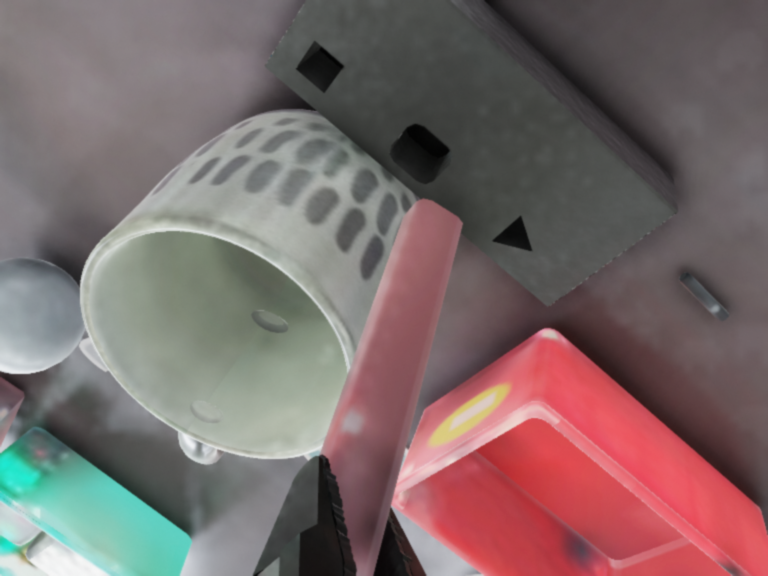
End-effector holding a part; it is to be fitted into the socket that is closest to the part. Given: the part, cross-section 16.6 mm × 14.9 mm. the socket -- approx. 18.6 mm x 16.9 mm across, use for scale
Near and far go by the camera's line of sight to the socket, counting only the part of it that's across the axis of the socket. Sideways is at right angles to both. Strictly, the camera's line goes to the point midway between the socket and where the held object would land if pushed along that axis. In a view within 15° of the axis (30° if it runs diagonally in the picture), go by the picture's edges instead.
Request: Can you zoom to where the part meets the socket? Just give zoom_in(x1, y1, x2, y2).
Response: zoom_in(290, 100, 680, 490)
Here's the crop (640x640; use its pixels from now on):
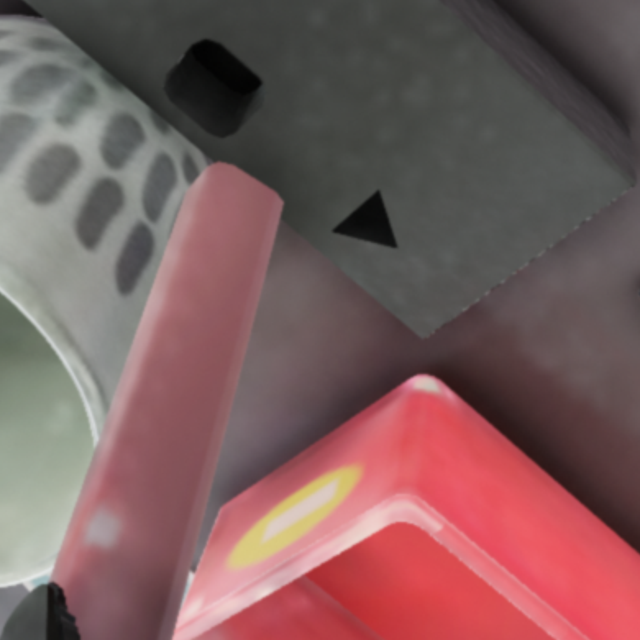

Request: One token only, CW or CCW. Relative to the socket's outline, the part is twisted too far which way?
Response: CCW

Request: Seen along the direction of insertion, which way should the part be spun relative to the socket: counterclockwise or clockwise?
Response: It should be spun clockwise.
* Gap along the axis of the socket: 27.0 mm

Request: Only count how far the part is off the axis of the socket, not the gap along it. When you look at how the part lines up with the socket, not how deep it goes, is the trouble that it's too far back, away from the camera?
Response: Yes

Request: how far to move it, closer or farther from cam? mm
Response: closer, 5.0 mm
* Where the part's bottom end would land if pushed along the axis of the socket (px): (261, 138)
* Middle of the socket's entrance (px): (214, 89)

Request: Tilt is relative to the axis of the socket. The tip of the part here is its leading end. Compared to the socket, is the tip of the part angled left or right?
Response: Left.

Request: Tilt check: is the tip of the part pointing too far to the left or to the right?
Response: left
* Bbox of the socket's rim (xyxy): [164, 38, 265, 138]
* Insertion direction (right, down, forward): [0.27, -0.56, 0.78]

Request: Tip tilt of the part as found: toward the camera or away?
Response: As found, the tip is tilted 9° toward the camera.
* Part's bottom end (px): (233, 202)
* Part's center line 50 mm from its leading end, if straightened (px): (161, 362)
